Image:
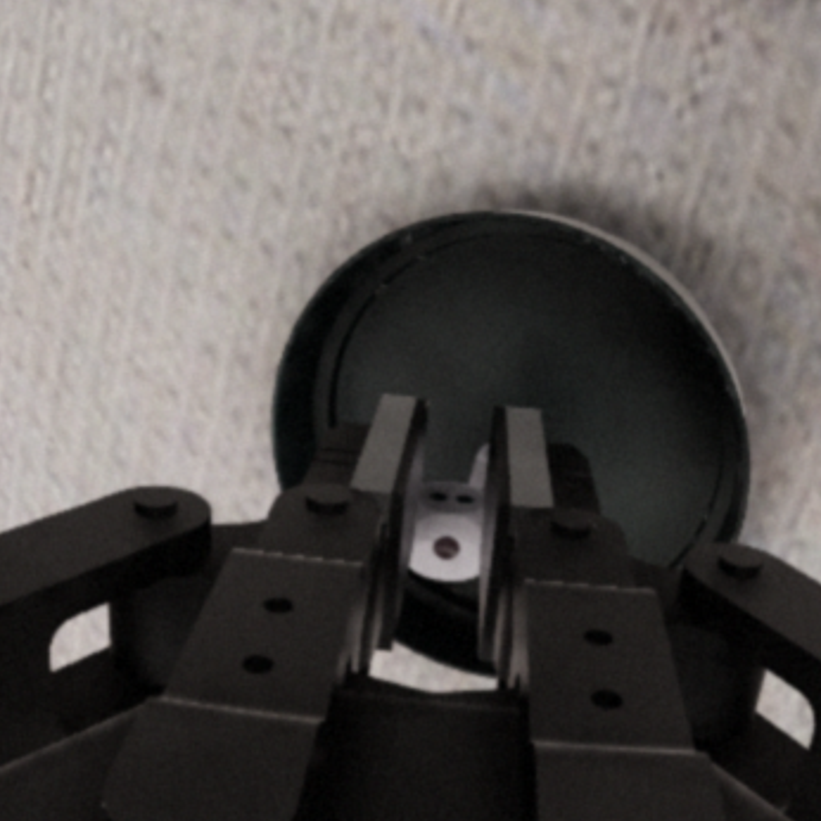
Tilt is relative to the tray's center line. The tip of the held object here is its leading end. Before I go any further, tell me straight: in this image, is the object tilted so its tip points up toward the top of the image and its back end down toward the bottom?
Yes

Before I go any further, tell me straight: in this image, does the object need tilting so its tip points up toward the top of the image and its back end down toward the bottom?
No

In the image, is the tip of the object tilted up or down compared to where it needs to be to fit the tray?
up

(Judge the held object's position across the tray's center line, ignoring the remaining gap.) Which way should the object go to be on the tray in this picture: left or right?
right

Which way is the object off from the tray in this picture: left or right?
left

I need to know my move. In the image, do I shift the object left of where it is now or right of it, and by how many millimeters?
Right of it, 5.7 mm

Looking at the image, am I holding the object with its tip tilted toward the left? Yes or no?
Yes

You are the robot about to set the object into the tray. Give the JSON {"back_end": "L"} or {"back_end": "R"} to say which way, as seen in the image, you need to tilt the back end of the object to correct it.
{"back_end": "L"}

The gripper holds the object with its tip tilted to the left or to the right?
The tip is tilted to the left.

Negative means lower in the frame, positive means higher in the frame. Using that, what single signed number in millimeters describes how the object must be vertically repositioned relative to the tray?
+7.1 mm
